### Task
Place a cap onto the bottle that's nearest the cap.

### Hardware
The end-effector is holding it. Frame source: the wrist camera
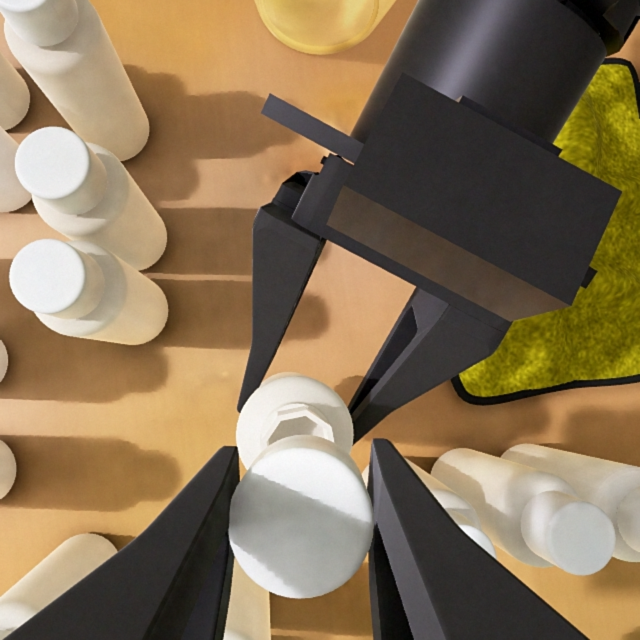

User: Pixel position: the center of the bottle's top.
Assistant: (299, 448)

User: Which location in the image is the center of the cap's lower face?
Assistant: (304, 497)

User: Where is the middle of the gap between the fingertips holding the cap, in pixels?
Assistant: (304, 467)

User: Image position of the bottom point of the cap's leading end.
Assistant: (303, 561)

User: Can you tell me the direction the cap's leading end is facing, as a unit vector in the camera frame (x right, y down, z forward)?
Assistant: [0.00, 0.10, 1.00]

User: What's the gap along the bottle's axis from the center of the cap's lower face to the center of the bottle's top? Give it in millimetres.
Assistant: Hard to tell from nearly end-on: about 20 to 37 mm. A look from the side would help.

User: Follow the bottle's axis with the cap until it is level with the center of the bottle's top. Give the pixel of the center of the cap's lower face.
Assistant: (296, 468)

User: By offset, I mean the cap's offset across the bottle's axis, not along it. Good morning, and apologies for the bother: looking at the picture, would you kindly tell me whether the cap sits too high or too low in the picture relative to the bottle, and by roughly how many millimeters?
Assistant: Too low, by 5.2 mm

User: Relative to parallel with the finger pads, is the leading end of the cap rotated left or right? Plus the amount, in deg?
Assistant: 0.6° right

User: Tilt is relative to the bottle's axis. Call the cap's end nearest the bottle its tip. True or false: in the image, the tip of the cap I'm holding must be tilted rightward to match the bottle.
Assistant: False
